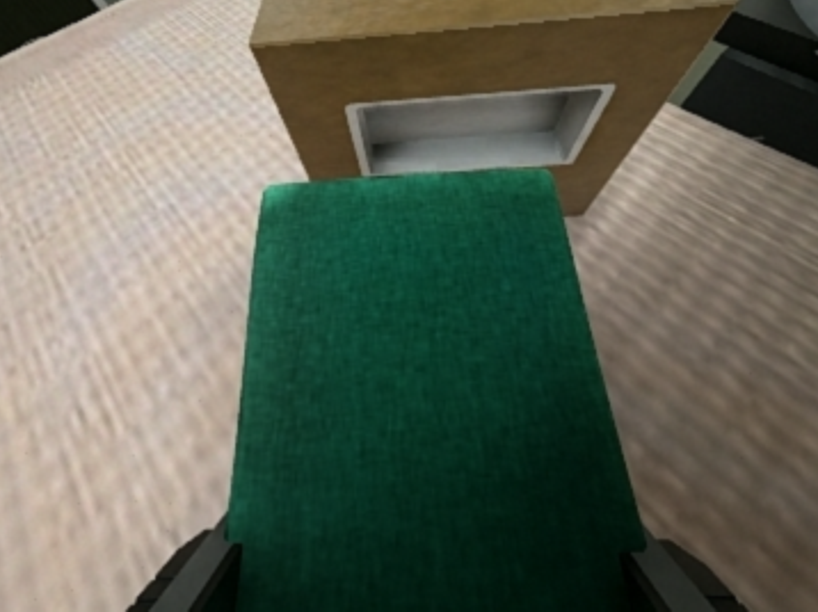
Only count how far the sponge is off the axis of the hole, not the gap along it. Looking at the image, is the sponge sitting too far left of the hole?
Yes

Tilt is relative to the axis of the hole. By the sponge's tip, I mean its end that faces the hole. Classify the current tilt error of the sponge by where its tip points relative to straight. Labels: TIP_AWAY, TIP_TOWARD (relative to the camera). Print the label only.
TIP_TOWARD

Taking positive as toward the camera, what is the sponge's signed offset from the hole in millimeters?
+12.4 mm

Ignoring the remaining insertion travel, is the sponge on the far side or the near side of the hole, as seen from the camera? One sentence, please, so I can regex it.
It is on the near side.
